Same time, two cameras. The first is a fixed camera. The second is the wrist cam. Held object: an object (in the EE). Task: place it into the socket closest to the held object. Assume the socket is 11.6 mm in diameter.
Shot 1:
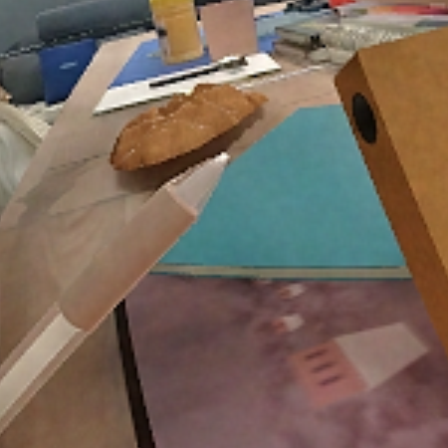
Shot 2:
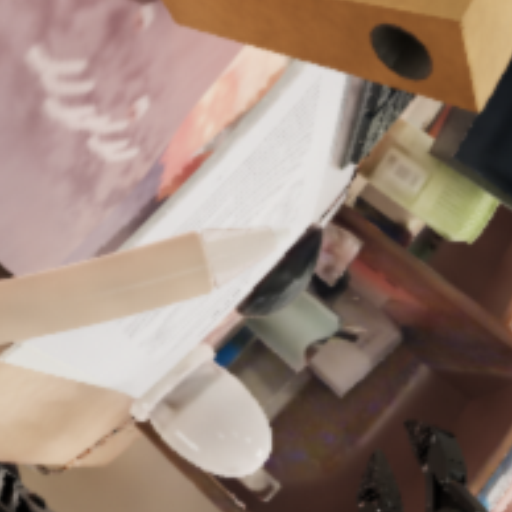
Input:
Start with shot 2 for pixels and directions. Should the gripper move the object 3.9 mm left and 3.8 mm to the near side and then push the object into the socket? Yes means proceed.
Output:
No. Tilt the object's rear end 30° right and 3° to the near side, pivoting on its leading end. Then make that move, and slide it straight in.
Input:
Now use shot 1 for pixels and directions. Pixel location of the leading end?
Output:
(226,155)
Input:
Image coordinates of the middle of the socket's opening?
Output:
(364,119)
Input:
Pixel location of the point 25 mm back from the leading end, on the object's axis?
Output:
(147,236)
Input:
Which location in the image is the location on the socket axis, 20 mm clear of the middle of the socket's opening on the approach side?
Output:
(287,143)
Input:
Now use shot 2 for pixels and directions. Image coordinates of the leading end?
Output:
(289,232)
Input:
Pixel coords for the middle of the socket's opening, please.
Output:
(400,52)
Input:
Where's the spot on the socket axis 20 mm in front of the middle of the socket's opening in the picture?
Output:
(336,138)
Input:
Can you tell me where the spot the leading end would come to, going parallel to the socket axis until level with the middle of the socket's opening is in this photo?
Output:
(411,75)
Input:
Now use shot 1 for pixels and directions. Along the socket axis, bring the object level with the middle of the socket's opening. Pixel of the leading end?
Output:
(370,109)
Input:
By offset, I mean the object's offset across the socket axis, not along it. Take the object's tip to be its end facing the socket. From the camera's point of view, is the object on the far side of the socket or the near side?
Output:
The near side
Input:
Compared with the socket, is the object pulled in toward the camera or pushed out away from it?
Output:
Pulled in
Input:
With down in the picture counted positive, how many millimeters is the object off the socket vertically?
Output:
-1.6 mm
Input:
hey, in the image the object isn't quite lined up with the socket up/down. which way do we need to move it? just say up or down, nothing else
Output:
down
